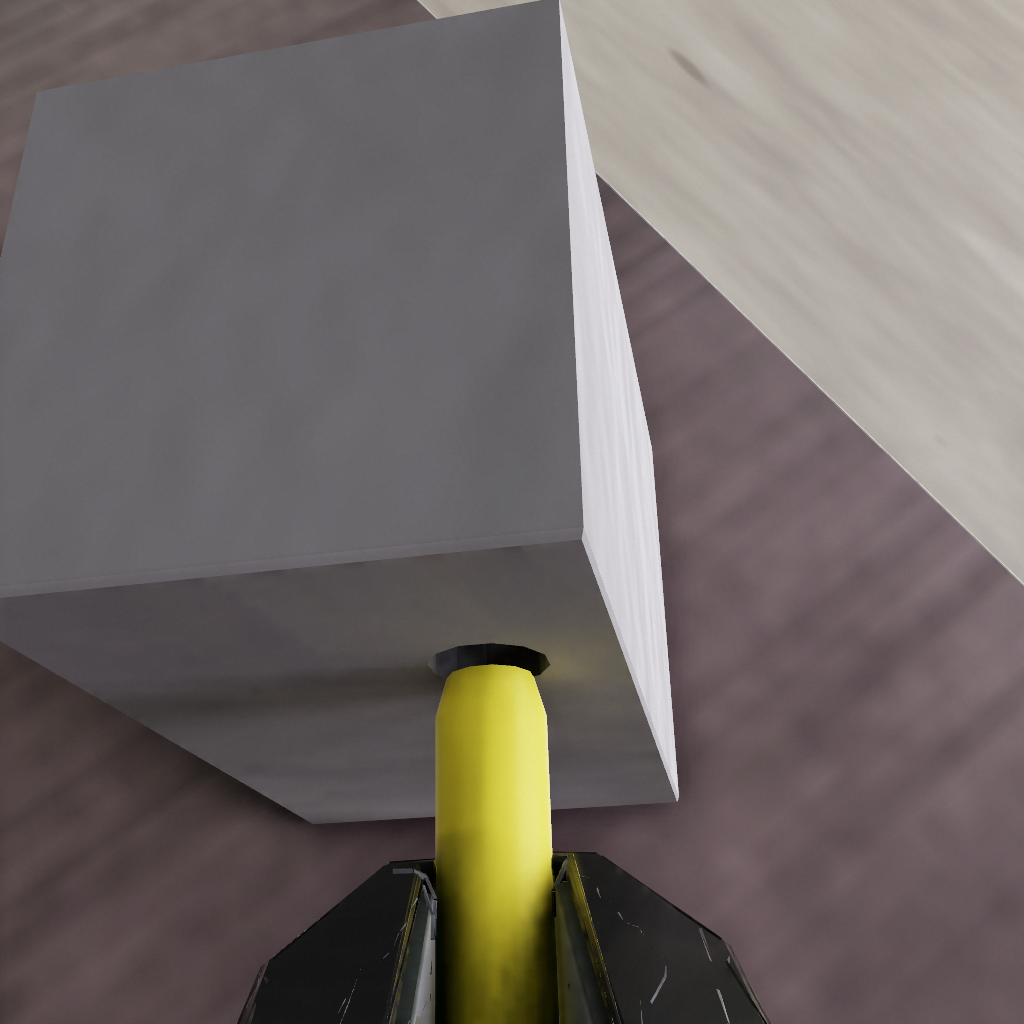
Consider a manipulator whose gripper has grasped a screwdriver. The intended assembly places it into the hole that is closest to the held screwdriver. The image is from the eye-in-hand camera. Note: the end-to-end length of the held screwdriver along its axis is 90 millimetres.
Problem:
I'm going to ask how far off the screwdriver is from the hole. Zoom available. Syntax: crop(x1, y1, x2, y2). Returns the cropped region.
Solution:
crop(180, 464, 740, 1024)
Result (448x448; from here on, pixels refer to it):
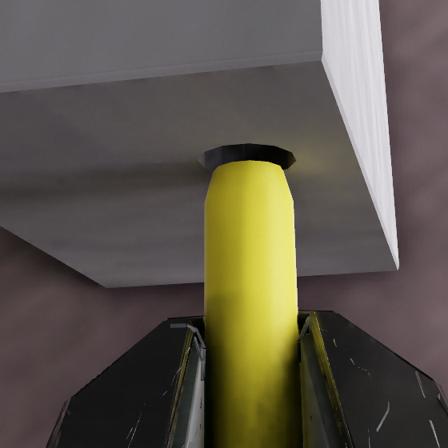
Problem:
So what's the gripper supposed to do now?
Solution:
Move the screwdriver 1.7 mm nearer to the camera. Then push it straight in.
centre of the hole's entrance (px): (247, 160)
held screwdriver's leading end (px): (248, 171)
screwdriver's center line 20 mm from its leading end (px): (252, 393)
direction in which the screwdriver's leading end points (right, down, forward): [-0.03, -0.90, 0.43]
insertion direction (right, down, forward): [-0.02, -0.89, 0.45]
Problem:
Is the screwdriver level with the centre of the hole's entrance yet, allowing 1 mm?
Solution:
yes
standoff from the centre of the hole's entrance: 0.5 mm
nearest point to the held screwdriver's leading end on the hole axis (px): (247, 165)
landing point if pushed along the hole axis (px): (248, 166)
